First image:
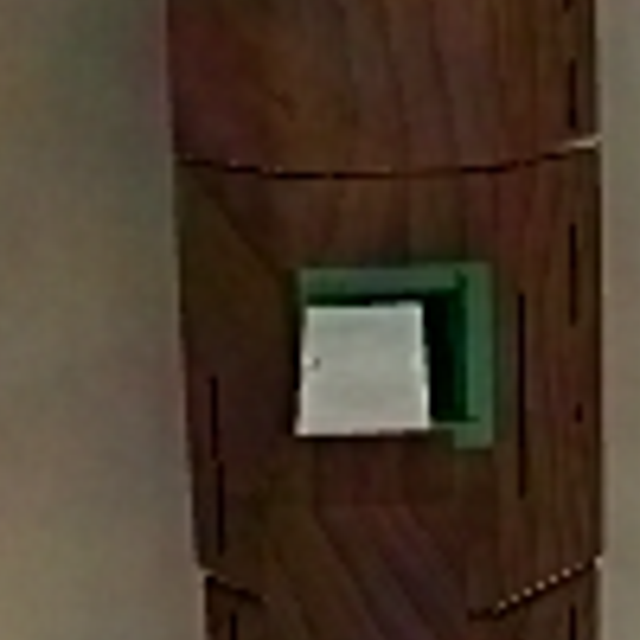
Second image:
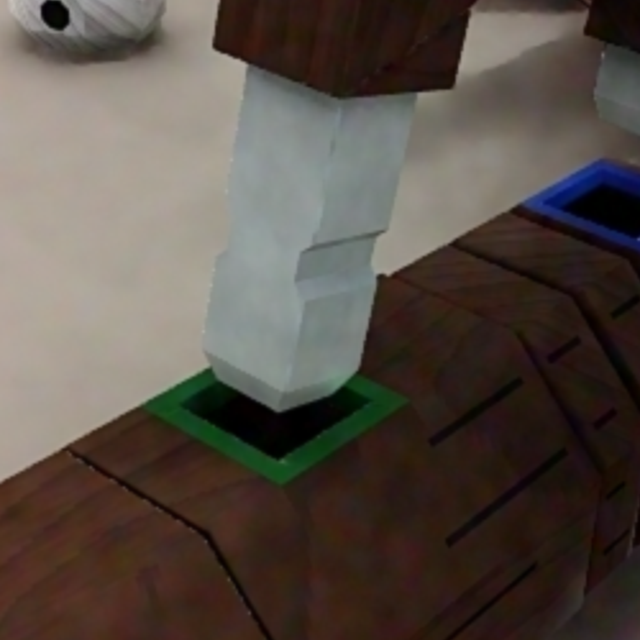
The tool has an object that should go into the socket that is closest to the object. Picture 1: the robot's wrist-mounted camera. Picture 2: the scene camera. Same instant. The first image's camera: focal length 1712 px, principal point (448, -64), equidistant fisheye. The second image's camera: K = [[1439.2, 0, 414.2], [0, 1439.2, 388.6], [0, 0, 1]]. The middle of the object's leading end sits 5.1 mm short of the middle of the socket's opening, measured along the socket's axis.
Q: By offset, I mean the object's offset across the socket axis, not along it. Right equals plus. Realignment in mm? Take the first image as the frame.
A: 3.4 mm
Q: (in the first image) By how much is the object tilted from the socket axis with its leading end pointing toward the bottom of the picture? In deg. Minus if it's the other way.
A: -13
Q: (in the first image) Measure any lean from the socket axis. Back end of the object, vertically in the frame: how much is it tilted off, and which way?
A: 13°, down
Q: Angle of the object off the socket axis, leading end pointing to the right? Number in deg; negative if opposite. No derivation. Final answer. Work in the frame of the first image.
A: +1
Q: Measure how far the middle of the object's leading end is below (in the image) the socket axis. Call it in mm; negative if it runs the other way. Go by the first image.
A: -3.5
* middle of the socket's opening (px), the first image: (396, 359)
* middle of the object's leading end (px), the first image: (366, 340)
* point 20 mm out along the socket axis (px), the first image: (403, 412)
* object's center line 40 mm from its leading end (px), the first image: (366, 554)
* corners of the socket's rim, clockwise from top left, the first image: (329, 299), (459, 295), (462, 417), (334, 422)
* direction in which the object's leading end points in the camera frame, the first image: [-0.04, -0.24, 0.97]
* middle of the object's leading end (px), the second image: (274, 388)
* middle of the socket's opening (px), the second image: (275, 402)
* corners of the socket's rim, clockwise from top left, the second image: (183, 404), (273, 354), (366, 401), (278, 456)
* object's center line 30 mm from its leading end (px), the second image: (327, 110)
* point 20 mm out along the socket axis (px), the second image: (275, 240)
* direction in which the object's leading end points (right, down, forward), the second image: [-0.21, 0.89, 0.40]
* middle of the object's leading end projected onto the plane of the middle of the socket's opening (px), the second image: (275, 428)
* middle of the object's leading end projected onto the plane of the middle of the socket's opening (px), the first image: (365, 329)
